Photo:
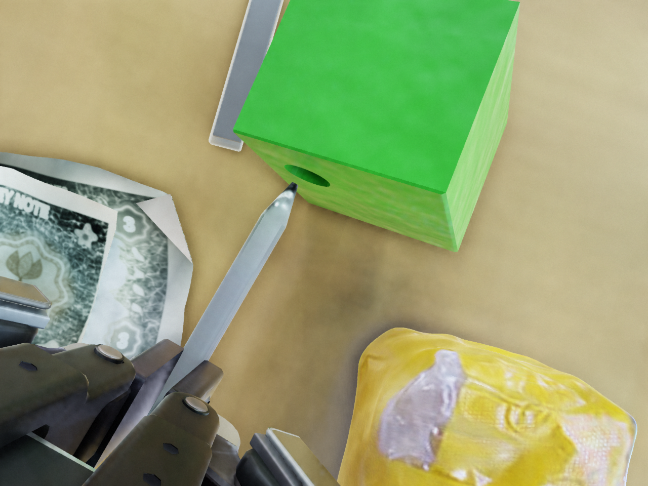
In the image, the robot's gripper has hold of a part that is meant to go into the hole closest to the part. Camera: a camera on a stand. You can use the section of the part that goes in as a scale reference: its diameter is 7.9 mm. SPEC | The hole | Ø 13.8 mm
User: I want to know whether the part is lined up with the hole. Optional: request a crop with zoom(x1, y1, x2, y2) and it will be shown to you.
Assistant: zoom(200, 130, 360, 290)
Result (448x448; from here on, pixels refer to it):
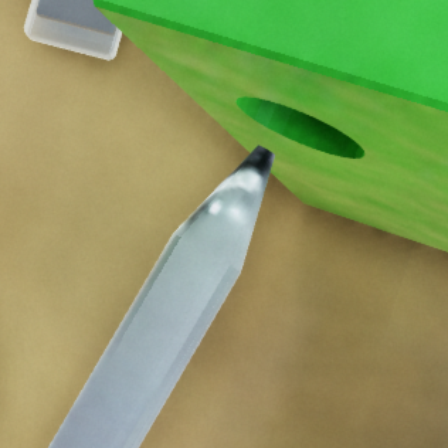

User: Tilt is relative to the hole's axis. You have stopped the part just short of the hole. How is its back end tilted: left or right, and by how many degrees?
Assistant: Left, 7°

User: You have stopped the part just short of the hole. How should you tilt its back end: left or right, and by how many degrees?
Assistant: Right, 7°

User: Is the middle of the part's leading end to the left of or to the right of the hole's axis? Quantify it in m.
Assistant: Left, 0.0023 m

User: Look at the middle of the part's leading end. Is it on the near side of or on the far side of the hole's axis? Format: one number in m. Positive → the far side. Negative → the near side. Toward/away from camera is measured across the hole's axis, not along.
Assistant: 0.0028

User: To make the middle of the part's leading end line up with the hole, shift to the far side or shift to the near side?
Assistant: Near side

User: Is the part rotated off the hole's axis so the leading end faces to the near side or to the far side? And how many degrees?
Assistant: Near side, 5 degrees
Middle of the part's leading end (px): [266, 149]
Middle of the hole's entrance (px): [300, 128]
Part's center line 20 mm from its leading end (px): [167, 322]
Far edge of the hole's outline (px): [294, 141]
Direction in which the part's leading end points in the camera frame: [0.49, -0.87, 0.03]
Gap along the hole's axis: 0.0028 m
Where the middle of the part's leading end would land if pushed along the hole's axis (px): [277, 124]
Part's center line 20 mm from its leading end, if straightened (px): [188, 333]
